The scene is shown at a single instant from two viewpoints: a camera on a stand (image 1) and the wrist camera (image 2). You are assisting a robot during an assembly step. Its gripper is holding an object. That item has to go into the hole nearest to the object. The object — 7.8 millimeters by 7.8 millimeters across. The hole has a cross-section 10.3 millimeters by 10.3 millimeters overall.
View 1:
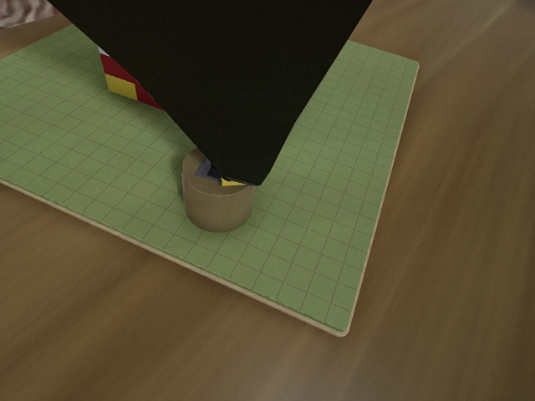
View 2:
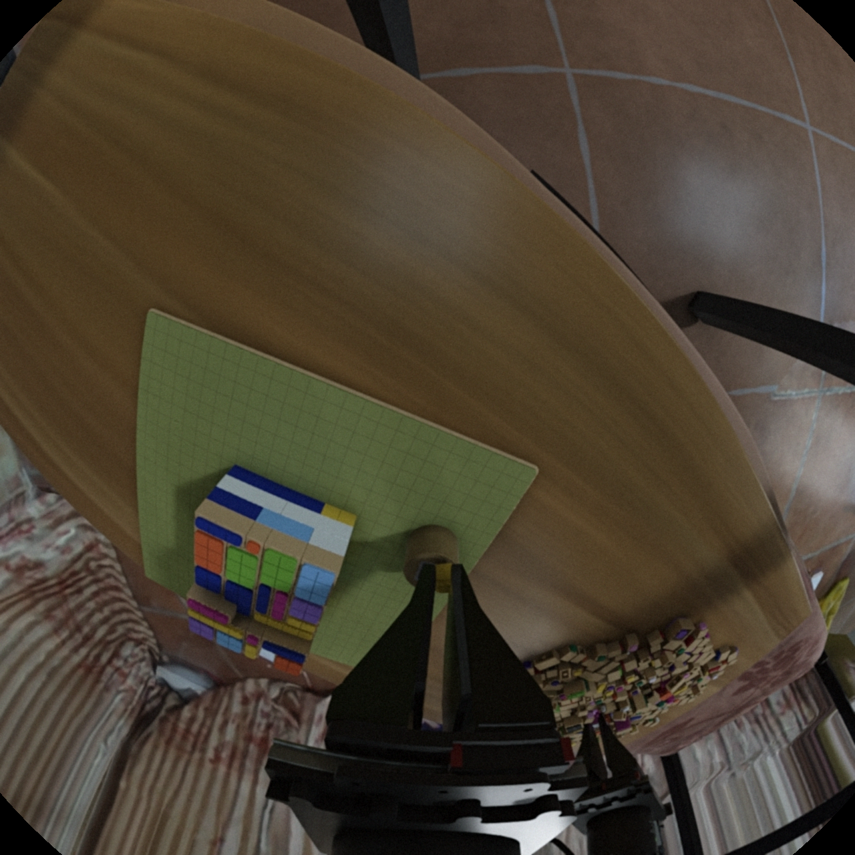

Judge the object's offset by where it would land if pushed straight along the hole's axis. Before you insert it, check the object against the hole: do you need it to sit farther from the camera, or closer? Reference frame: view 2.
Farther
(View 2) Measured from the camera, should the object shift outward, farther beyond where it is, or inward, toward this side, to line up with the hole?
Outward
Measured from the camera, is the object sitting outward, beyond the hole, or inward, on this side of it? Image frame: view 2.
Inward
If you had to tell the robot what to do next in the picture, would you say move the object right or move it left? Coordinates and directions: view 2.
I'd say move it left.
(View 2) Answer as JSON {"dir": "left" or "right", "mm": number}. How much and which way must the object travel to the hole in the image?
{"dir": "left", "mm": 6}
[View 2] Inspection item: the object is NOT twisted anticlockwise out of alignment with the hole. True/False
False
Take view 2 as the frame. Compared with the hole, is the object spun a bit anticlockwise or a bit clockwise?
anticlockwise
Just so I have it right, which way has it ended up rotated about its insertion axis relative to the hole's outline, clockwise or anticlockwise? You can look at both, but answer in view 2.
Anticlockwise
